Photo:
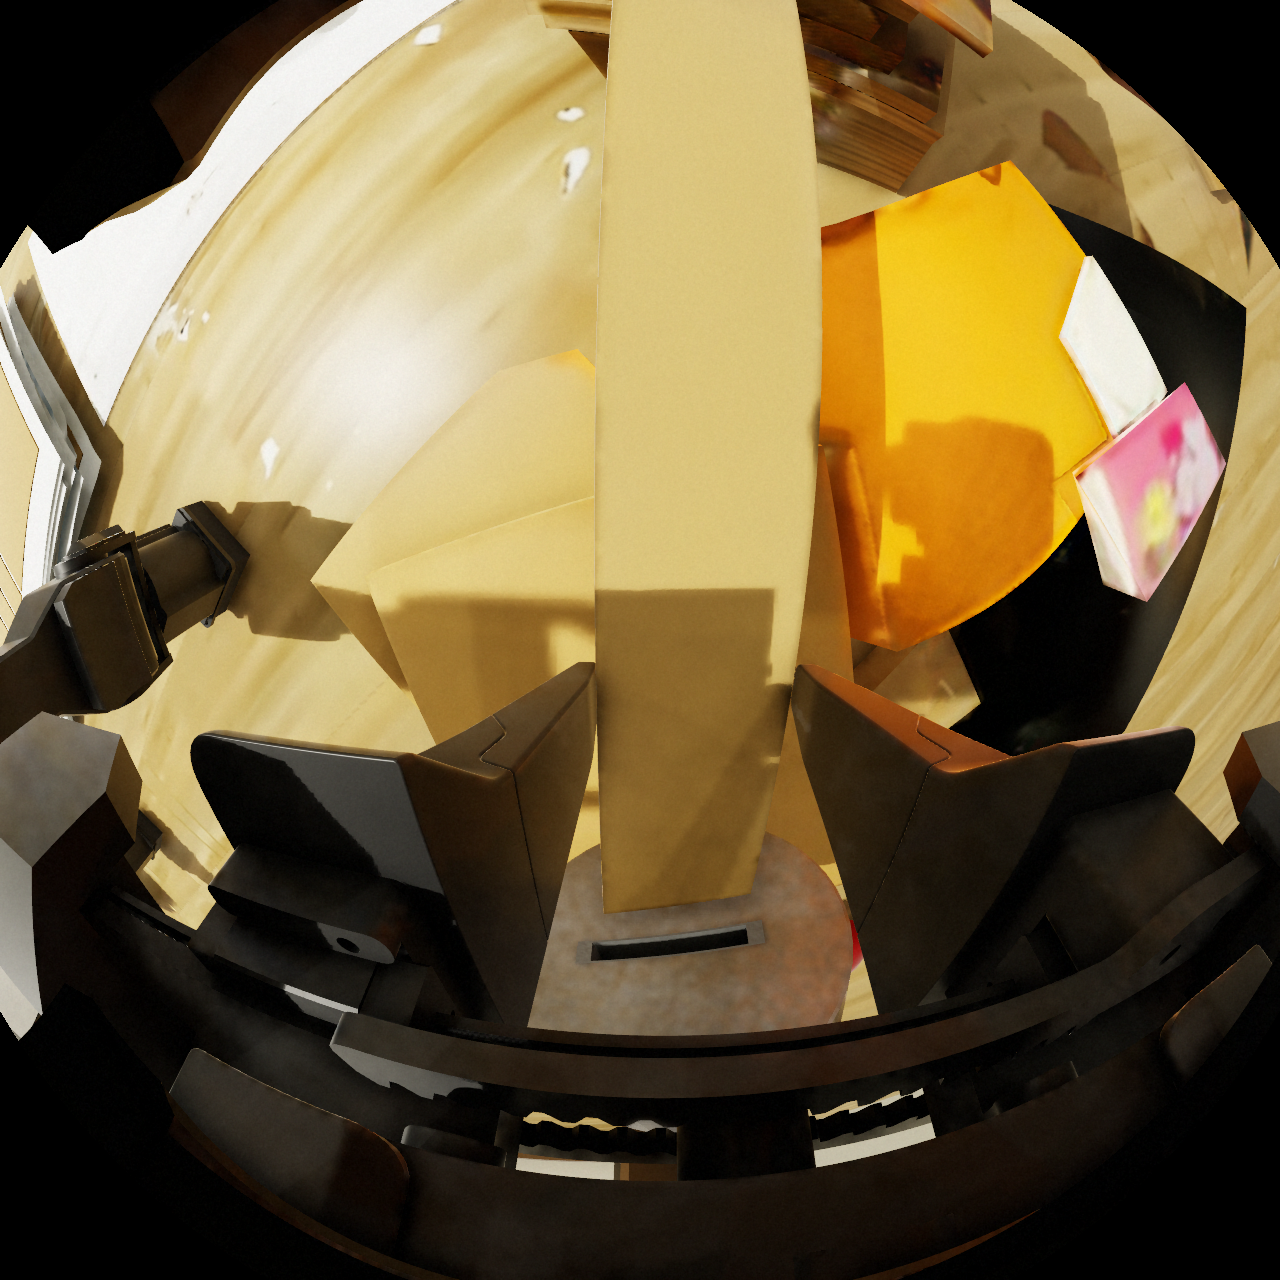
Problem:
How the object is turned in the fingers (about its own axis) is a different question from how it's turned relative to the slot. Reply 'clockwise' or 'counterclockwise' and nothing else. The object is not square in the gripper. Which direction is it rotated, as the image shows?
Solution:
counterclockwise
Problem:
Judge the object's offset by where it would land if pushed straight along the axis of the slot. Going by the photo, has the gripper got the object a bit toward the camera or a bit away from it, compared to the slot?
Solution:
A bit away from the camera, 4.2 mm.
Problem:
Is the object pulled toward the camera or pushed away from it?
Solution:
pushed
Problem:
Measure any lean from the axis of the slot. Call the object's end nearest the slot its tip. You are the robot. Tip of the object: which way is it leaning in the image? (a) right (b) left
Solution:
b
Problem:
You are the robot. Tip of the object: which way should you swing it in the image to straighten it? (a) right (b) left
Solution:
a
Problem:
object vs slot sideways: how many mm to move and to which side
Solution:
7.2 mm, left
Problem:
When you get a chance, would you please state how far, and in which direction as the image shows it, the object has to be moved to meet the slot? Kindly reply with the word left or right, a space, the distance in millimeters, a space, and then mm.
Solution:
left 7.2 mm
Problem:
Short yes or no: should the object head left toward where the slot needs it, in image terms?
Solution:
Yes
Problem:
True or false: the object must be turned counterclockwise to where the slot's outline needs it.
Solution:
False
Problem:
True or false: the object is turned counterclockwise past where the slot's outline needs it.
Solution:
True
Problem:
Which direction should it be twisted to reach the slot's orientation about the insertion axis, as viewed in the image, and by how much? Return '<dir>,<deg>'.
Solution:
clockwise,10
